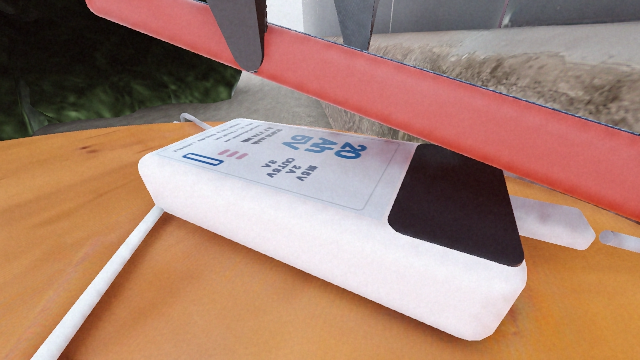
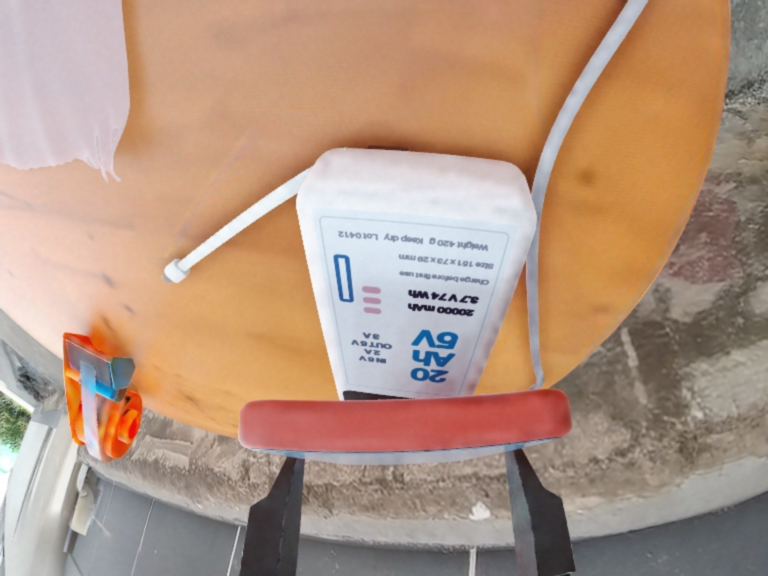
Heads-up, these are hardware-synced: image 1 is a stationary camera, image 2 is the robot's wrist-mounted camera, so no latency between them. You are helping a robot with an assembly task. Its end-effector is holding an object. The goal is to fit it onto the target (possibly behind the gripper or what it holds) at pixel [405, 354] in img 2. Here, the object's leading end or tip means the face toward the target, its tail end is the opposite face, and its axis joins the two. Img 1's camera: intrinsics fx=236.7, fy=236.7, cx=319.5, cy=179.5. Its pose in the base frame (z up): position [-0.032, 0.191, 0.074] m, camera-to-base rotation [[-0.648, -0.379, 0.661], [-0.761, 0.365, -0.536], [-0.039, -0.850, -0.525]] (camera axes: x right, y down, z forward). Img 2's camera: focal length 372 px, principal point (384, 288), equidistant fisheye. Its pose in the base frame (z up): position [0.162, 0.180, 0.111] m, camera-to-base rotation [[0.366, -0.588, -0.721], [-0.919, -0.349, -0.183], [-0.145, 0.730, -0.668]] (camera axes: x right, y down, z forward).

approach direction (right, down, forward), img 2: [0.14, -0.73, 0.67]
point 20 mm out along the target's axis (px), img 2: (399, 398)
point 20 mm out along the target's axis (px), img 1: (304, 107)
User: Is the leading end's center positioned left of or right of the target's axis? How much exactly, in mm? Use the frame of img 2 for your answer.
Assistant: right, 4 mm
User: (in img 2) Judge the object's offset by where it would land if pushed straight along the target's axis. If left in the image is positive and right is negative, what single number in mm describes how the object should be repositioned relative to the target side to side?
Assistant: +4 mm
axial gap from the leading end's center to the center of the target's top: 27 mm
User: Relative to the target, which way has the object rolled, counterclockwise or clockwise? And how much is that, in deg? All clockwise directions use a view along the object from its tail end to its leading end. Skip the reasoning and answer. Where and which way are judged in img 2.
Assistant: counterclockwise, 1°
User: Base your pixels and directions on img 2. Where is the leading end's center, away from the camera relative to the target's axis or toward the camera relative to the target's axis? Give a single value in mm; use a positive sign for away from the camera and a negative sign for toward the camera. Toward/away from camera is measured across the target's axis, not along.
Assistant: 22
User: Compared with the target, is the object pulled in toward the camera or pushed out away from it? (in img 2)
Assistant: Pushed out
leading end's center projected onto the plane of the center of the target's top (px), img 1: (359, 160)
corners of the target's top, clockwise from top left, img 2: (296, 196), (535, 218), (457, 426), (343, 413)
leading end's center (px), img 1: (362, 91)
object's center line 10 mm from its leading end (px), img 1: (373, 60)
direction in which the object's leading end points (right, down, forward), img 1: [-0.26, 0.83, 0.49]
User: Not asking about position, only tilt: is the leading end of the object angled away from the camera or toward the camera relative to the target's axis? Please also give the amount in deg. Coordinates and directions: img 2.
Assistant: toward, 15°
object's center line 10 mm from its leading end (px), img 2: (404, 458)
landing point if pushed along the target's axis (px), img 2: (411, 380)
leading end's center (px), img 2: (404, 434)
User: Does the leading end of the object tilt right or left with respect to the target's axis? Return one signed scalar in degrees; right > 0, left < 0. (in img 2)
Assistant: -9
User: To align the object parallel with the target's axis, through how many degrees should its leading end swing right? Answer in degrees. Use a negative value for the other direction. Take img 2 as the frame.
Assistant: 9
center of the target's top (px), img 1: (307, 154)
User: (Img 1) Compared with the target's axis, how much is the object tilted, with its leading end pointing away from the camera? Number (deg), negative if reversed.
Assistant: -2
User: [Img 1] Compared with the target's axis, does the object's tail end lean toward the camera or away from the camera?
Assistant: away
